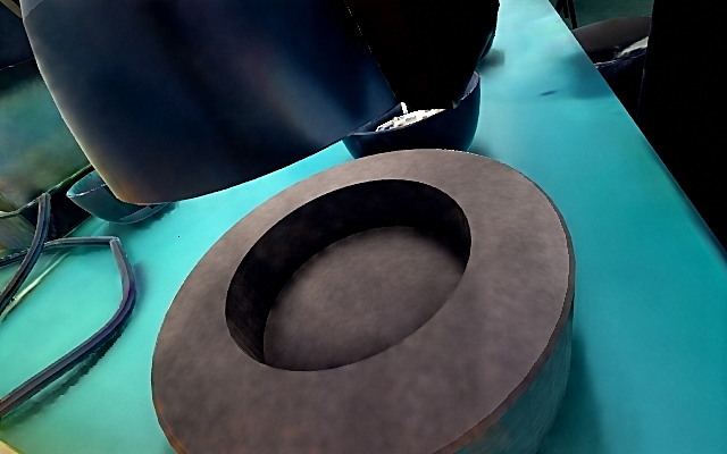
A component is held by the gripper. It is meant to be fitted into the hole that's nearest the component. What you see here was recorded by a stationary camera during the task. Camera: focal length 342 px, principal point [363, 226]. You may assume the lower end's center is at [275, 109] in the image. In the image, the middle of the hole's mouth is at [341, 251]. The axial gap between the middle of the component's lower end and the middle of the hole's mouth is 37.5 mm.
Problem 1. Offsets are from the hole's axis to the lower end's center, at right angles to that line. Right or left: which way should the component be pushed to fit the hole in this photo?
It should be pushed to the left.
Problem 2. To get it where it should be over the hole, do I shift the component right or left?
left
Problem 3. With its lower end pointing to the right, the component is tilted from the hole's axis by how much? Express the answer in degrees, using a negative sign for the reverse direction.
-1
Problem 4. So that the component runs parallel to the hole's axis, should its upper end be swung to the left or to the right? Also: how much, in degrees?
left, 1°
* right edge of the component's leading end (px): [417, 47]
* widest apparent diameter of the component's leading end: 348 px
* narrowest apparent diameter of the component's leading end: 83 px
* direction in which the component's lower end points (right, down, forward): [0.31, 0.76, 0.57]
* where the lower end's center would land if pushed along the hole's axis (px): [344, 248]
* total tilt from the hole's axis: 1°
